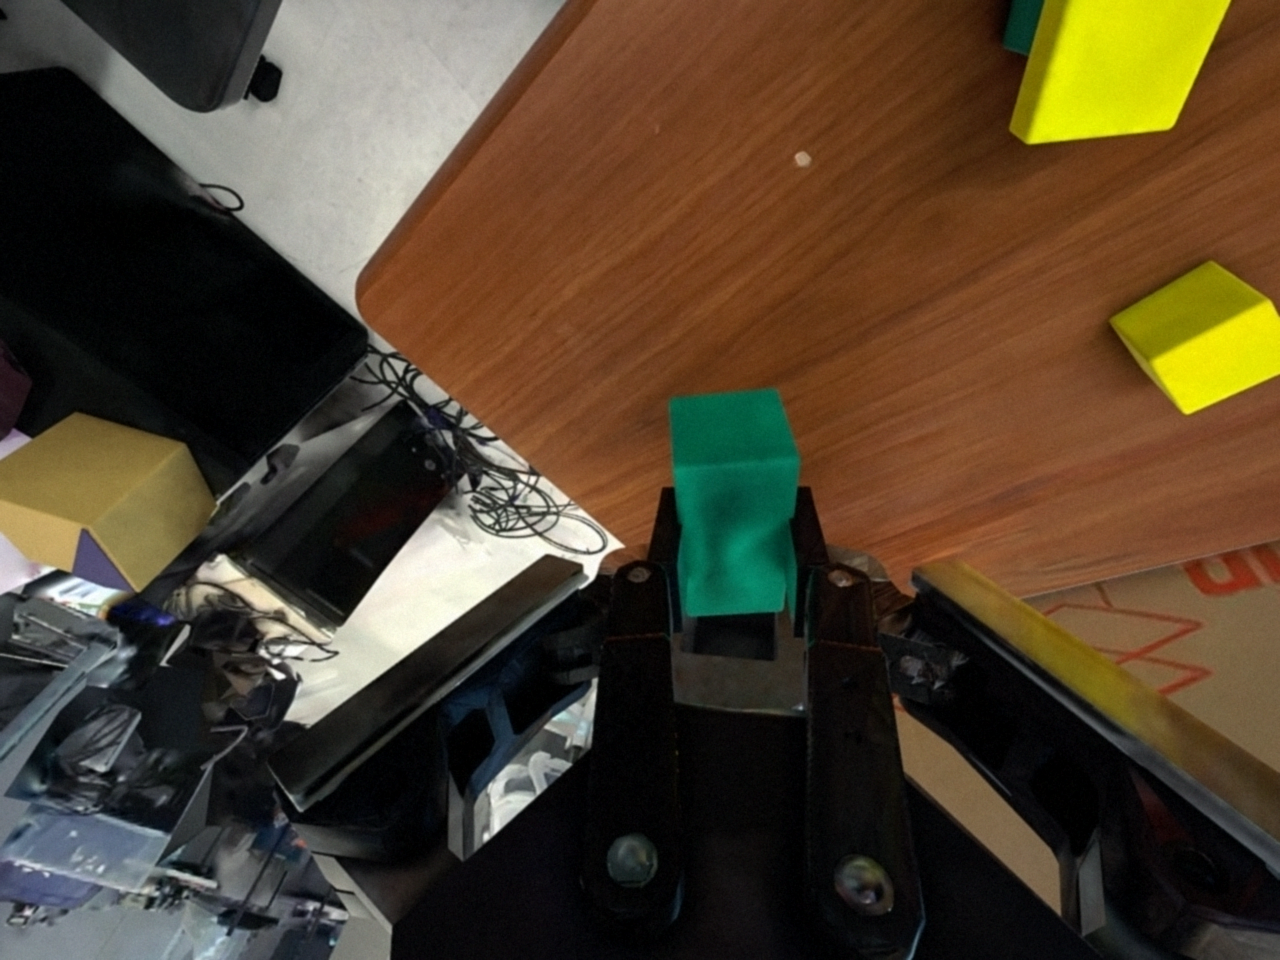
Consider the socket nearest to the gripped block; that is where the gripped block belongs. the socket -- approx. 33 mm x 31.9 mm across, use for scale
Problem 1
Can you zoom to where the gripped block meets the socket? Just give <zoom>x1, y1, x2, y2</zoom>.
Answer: <zoom>550, 290, 980, 720</zoom>
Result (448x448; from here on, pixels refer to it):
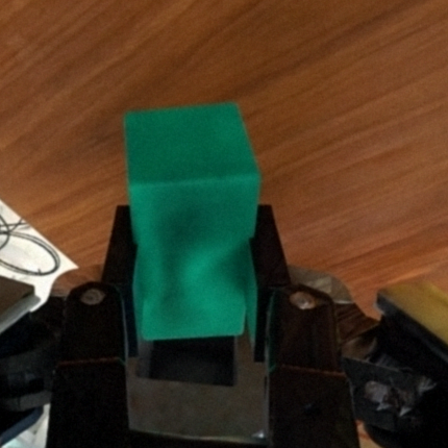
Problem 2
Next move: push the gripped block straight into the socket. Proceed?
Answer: Not yet. Twist the gripped block 10° clockwise, as seen from its tail end. Then guide it straight in.
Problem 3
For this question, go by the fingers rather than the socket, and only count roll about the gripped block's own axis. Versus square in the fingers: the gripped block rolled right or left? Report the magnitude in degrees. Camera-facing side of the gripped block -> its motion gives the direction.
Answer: 6° right
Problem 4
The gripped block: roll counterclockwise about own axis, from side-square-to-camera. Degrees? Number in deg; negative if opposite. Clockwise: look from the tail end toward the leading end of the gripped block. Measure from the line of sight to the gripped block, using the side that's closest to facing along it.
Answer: 6
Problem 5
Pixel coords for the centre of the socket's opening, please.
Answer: [188, 337]
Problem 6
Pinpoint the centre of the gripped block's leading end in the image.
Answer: [187, 297]
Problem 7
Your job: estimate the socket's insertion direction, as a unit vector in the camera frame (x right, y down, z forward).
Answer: [0.13, 0.73, 0.67]
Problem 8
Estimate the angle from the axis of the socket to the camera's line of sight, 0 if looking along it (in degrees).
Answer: 33
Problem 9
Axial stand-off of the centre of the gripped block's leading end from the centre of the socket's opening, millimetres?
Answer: 21.9 mm
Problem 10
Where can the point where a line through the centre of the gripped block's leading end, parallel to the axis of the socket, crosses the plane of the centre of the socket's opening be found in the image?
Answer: [188, 337]
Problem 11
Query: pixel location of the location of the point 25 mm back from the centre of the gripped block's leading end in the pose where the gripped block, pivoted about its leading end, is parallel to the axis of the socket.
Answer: [185, 242]
